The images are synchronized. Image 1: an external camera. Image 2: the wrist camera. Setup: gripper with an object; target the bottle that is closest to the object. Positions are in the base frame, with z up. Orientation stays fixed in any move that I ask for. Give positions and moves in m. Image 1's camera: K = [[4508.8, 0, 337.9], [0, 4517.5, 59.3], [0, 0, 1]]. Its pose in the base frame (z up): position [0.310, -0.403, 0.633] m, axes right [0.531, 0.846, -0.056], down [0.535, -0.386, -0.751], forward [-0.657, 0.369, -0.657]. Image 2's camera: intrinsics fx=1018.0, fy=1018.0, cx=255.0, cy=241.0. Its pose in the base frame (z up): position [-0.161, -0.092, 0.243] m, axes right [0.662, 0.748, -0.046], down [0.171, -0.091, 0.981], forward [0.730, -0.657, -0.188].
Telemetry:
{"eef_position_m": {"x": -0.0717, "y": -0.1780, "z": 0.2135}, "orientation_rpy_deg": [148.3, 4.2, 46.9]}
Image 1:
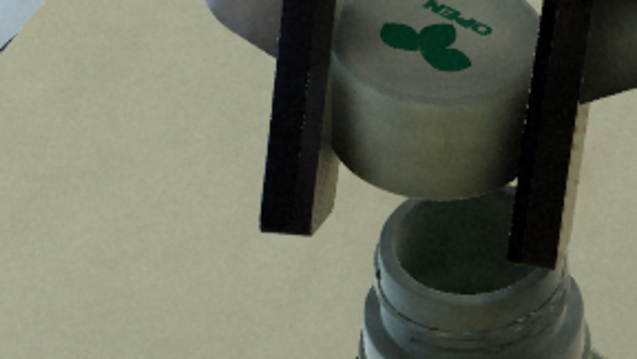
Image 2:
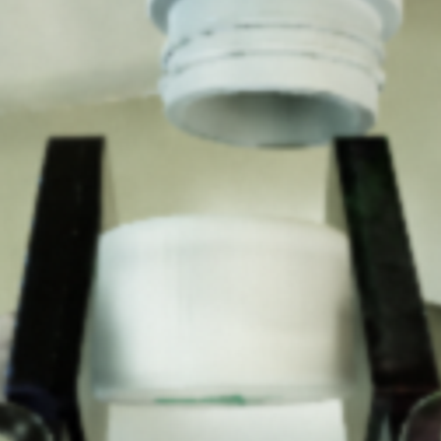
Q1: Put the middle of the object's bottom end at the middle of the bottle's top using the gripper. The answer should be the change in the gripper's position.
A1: {"x": 0.0060, "y": 0.0010, "z": -0.0159}
